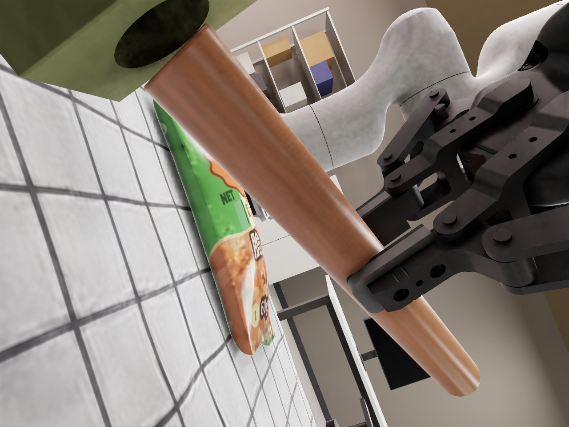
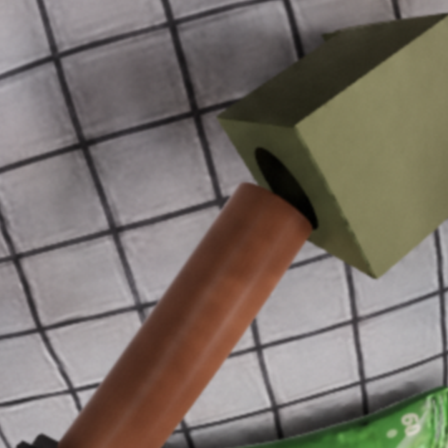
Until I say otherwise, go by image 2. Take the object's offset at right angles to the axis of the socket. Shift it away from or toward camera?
Toward

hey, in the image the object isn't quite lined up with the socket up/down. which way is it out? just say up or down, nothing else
down

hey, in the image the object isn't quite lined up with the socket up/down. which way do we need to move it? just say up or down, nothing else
up

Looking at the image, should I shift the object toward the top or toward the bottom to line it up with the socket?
Shift it toward the top of the image.

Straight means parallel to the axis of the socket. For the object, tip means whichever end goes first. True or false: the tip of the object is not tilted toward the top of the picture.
False
